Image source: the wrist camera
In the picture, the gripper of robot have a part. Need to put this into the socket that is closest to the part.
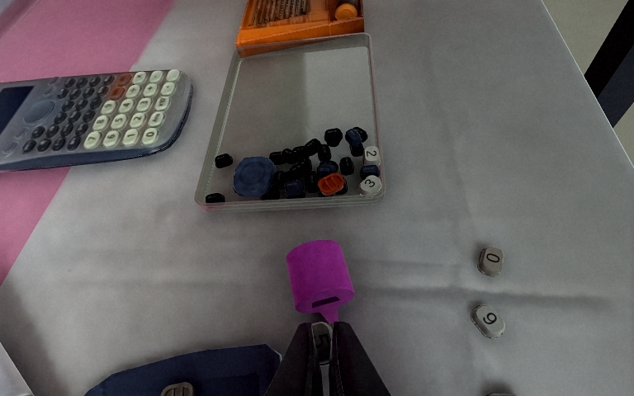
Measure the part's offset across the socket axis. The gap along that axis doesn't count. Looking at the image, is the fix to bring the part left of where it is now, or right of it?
The fix is to bring it right.
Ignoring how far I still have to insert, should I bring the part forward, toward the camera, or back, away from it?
I should bring it back.
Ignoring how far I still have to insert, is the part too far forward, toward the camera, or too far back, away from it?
It's too far forward.
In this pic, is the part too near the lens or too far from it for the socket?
Too near
